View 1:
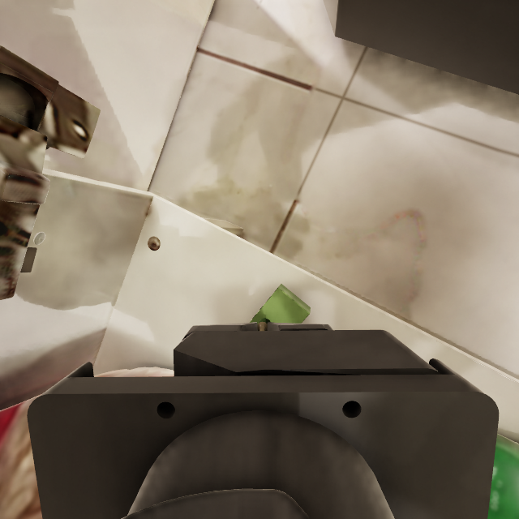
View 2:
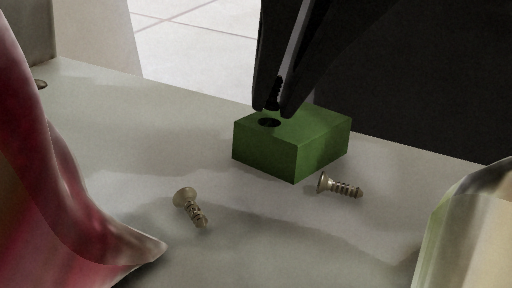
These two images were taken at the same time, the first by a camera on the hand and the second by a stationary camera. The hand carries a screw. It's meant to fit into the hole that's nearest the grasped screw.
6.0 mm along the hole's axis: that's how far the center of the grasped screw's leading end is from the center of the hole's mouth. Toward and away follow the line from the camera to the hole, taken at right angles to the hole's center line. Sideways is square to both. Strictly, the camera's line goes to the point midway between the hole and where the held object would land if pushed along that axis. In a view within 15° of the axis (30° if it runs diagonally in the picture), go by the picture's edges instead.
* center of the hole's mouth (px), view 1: (265, 324)
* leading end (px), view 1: (262, 326)
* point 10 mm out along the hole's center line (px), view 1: (261, 329)
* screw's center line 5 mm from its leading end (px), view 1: (262, 330)
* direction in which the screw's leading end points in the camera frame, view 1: [0.01, -0.17, 0.99]
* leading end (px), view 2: (268, 106)
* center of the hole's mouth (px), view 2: (269, 122)
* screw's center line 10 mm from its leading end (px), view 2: (278, 81)
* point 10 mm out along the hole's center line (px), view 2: (271, 95)
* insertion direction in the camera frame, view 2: [-0.07, 0.90, 0.43]
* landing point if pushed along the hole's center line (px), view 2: (267, 121)
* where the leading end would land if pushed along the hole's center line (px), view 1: (264, 323)

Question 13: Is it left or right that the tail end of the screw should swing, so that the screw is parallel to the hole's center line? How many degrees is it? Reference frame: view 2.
left, 13°

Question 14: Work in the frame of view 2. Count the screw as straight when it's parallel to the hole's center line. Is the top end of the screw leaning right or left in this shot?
Right.

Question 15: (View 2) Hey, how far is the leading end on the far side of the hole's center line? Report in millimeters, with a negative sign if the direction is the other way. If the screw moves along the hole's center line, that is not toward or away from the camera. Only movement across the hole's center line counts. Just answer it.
0

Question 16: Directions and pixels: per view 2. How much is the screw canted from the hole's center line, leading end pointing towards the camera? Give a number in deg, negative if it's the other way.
-4

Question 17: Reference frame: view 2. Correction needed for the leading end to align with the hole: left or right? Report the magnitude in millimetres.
right, 1 mm

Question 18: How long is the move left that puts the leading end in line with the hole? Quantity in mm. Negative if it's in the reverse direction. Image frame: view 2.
-1

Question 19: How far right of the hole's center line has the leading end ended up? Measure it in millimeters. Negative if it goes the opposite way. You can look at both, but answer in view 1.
-1

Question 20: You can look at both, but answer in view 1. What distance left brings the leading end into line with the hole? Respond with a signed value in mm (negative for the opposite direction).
-1
